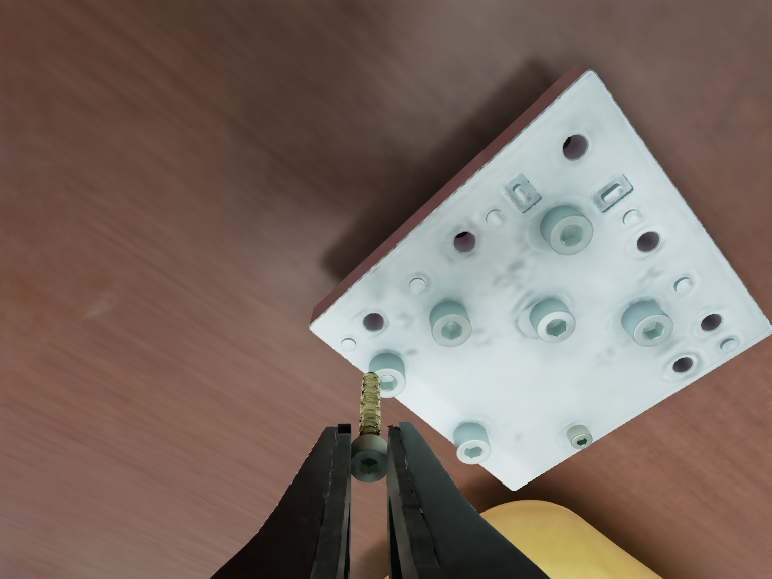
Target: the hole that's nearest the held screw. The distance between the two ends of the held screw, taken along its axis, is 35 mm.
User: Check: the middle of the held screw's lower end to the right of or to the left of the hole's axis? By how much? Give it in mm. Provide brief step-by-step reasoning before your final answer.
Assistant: Leading end at (370, 377), hole at (373, 322)
Gap along the axis ≈ 29.0 mm
Pushed straight in, it lands at (372, 321)
Its miss has a component of 1.3 px to the left
Scale that way ≈ 3.08 px/mm
Offset = 1.3 / 3.08 = 0.4 mm
Answer: Left, 0.4 mm
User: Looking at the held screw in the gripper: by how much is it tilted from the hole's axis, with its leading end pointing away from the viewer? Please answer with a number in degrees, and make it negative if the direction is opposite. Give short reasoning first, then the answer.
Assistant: If it were straight, the held screw would be seen about 38° from end-on
It's seen about 30° from end-on
Its back end leans 38 - 30 = 8° toward the viewer, so its leading end points away from the viewer
Answer: 8
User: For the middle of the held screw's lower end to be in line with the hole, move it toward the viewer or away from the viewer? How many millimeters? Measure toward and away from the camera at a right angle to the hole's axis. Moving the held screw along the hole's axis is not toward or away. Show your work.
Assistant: Leading end at (370, 377), hole at (373, 322)
Gap along the axis ≈ 29.0 mm
Pushed straight in, it lands at (372, 321)
Its miss has a component of 0.6 px toward the viewer
Scale that way ≈ 2.62 px/mm
Offset = 0.6 / 2.62 = 0.2 mm
Answer: Away, 0.2 mm
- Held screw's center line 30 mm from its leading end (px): (369, 450)
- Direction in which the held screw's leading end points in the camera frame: [-0.02, -0.32, 0.95]
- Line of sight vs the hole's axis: 32 deg
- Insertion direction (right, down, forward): [-0.01, -0.46, 0.89]
